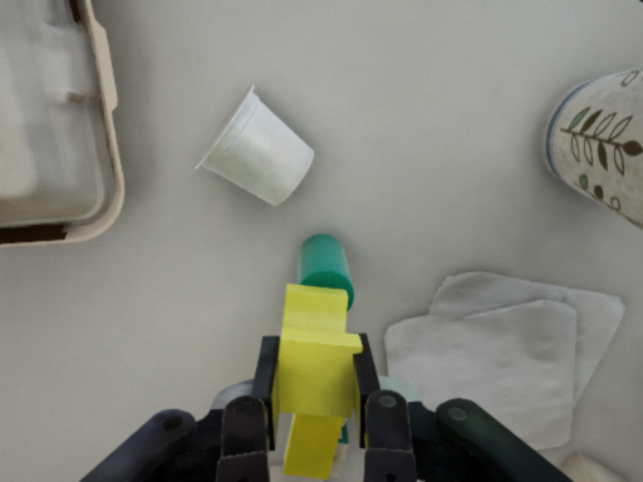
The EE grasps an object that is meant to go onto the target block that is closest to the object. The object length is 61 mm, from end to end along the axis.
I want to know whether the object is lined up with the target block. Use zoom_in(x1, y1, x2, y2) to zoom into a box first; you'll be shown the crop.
zoom_in(270, 240, 480, 450)
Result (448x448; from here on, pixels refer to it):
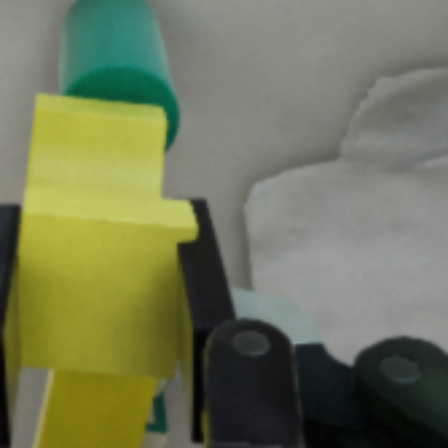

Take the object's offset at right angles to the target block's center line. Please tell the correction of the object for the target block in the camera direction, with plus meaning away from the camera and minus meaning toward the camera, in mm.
-8.2 mm

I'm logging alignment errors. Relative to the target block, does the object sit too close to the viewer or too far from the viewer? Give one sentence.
It sits too far from the viewer.

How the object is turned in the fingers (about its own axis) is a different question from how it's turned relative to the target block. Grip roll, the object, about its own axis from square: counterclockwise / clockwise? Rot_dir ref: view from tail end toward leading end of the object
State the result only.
Clockwise

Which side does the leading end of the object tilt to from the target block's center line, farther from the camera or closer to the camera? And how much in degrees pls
Farther, 5°

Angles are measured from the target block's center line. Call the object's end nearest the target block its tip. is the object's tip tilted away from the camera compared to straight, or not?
yes

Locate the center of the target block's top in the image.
[118, 121]

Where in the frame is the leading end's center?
[92, 158]

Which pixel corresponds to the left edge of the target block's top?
[57, 124]

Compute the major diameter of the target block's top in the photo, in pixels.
123 px

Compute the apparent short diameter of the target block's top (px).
110 px

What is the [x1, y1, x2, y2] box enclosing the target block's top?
[58, 65, 179, 175]

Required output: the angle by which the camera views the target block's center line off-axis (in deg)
26°

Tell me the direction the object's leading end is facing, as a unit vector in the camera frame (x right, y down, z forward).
[-0.04, -0.22, 0.97]

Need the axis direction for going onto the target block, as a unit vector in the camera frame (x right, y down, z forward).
[-0.03, -0.31, 0.95]

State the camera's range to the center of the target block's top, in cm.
21.7 cm

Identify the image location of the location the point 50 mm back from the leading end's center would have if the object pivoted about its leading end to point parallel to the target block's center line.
[95, 289]

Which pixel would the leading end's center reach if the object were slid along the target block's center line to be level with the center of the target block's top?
[92, 154]
